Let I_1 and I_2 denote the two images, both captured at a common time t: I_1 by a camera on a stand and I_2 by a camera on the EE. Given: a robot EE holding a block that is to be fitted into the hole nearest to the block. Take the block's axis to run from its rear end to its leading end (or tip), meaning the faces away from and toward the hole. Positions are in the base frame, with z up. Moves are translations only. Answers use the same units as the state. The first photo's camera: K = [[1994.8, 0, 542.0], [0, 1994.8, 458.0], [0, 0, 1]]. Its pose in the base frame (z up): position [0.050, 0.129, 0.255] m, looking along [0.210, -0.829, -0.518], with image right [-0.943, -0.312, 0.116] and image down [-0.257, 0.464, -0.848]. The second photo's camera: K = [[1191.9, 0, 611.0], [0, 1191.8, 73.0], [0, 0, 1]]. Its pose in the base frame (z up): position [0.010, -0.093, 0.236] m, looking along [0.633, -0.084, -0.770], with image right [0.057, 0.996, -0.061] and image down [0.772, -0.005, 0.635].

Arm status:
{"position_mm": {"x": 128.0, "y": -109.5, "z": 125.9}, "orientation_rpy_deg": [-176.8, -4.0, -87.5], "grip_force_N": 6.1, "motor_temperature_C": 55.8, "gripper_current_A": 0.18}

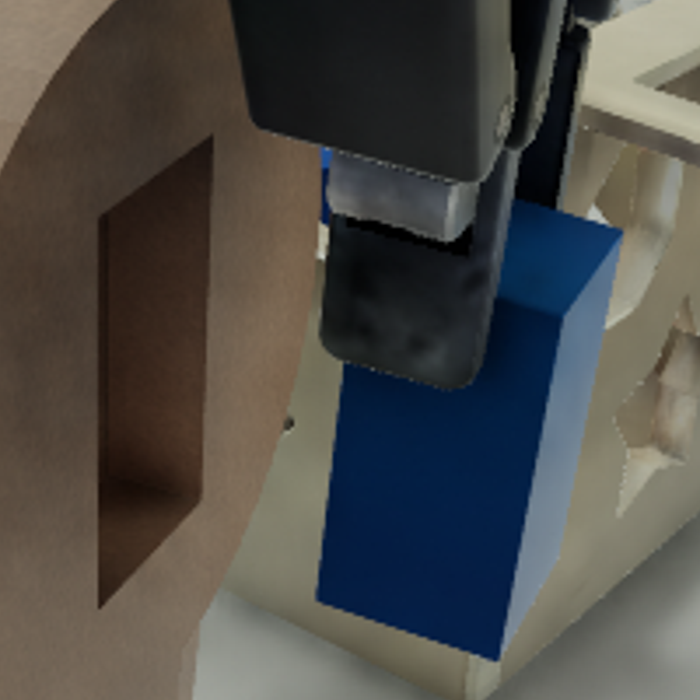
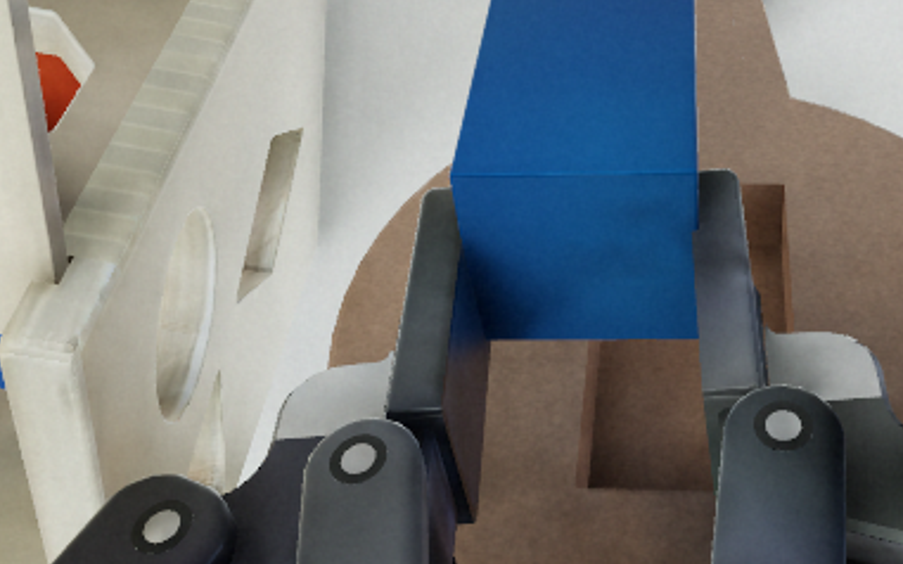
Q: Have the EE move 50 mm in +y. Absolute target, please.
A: {"x": 128.0, "y": -59.5, "z": 125.9}
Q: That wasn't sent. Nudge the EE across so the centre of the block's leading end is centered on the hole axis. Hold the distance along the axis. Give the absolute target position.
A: {"x": 128.0, "y": -96.4, "z": 127.0}
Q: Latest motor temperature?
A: 55.8 C
